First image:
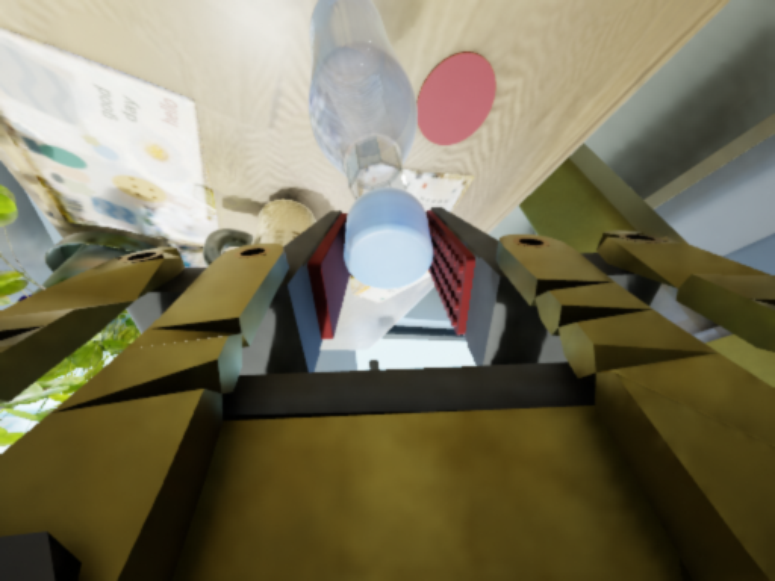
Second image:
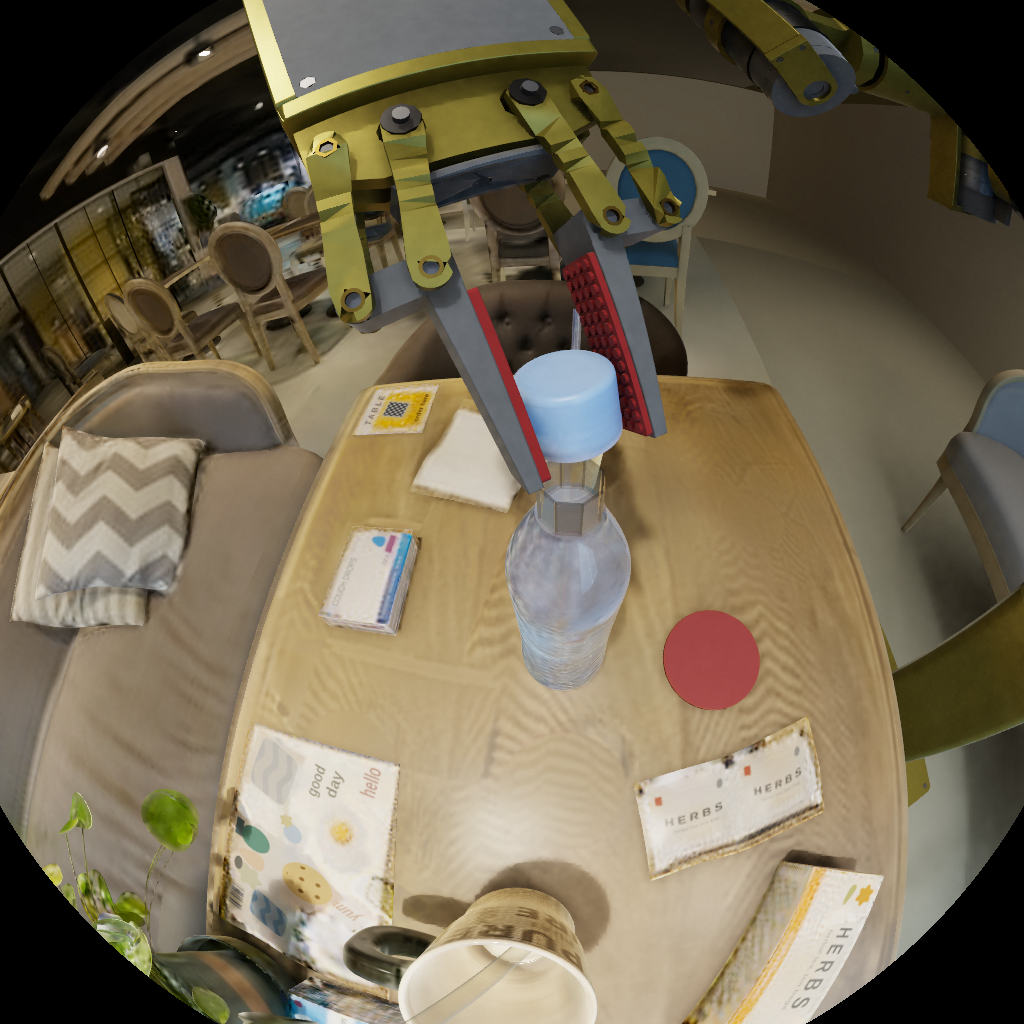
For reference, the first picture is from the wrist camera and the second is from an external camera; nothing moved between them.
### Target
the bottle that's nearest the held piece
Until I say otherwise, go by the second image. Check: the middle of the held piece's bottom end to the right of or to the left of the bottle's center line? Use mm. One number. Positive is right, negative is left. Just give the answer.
+0.4

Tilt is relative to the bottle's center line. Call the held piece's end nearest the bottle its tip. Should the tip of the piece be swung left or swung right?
It should be swung left.

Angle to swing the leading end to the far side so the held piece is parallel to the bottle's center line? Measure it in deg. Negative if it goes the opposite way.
+4

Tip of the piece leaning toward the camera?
Yes

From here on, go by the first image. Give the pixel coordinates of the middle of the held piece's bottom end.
(386, 223)

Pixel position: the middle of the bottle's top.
(378, 188)

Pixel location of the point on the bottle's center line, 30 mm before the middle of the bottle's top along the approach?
(388, 236)

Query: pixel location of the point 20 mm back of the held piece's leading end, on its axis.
(388, 258)

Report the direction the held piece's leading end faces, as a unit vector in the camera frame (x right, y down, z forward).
[-0.04, -0.77, 0.63]

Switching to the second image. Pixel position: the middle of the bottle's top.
(571, 478)

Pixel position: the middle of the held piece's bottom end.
(573, 431)

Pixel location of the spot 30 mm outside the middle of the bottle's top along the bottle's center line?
(572, 414)

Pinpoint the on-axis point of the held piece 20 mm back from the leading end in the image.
(562, 378)

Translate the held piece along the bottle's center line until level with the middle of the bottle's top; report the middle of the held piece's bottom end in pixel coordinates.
(572, 478)

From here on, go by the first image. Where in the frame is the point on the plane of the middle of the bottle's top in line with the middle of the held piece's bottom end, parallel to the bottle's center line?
(379, 188)
